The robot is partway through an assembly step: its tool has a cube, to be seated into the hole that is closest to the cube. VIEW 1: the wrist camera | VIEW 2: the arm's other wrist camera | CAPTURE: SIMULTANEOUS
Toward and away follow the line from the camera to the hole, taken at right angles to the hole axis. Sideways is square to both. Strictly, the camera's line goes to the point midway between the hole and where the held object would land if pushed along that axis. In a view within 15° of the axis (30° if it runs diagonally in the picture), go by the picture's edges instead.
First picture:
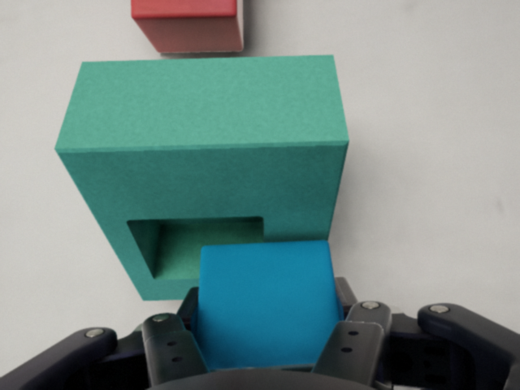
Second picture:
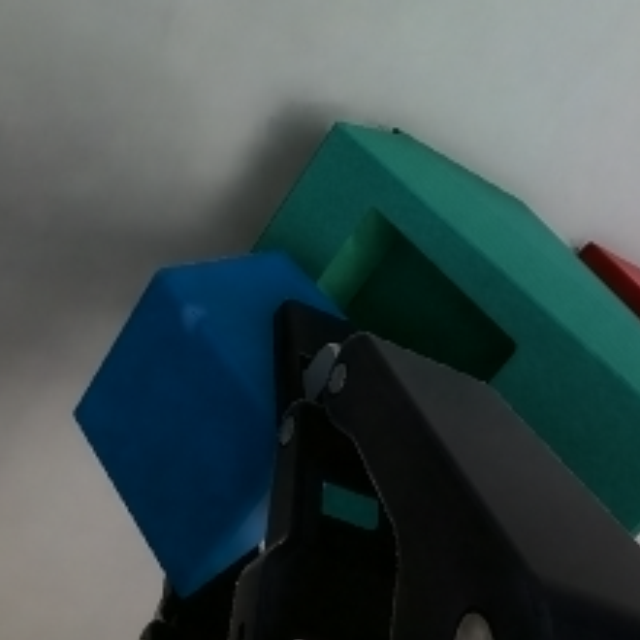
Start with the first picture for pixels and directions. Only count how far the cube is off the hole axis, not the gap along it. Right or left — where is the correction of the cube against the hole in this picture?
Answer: Left

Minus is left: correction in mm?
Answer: -26.6 mm

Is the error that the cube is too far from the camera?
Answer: Yes

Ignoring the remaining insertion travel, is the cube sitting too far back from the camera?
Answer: Yes.

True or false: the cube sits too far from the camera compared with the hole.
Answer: True

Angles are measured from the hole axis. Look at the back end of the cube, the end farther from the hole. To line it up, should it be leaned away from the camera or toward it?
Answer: Away
